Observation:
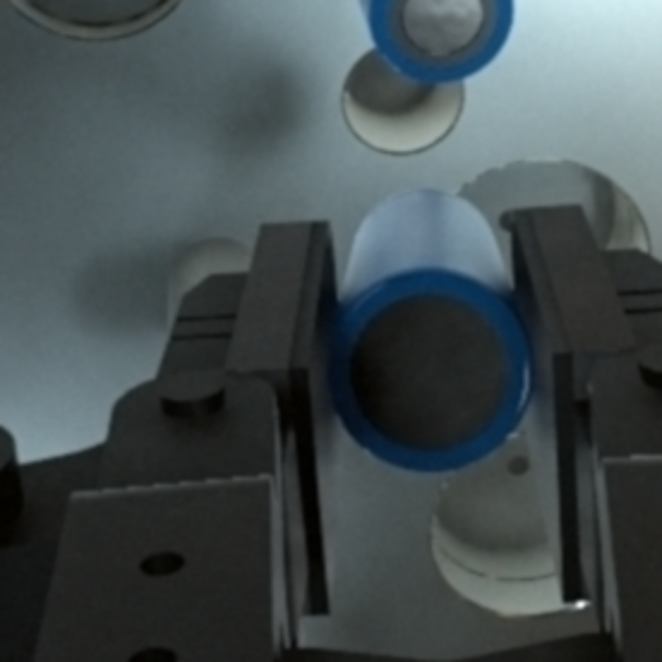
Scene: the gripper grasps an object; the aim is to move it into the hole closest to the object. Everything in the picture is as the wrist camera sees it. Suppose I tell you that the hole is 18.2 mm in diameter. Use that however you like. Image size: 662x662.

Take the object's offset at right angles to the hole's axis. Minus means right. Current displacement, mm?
4.9 mm

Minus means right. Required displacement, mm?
-4.9 mm

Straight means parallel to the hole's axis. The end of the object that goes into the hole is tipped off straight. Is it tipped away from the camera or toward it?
away

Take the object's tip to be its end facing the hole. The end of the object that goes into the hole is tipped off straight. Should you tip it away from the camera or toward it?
toward

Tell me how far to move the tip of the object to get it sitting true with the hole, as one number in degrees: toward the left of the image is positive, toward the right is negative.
2.0°

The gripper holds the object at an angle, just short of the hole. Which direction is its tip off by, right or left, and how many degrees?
Right, 2.0 degrees

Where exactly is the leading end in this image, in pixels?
[424, 259]

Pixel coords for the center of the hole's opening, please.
[403, 97]

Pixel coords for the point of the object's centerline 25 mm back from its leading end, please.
[426, 294]

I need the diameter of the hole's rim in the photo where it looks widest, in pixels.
119

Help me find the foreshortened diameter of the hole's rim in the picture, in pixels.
109

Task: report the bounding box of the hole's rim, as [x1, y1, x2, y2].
[345, 42, 460, 151]

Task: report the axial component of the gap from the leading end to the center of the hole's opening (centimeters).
5.47

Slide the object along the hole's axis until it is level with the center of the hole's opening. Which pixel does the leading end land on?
[370, 100]

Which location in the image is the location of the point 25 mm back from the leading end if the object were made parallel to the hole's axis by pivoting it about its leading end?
[459, 361]

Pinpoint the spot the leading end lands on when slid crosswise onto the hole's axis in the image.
[465, 256]
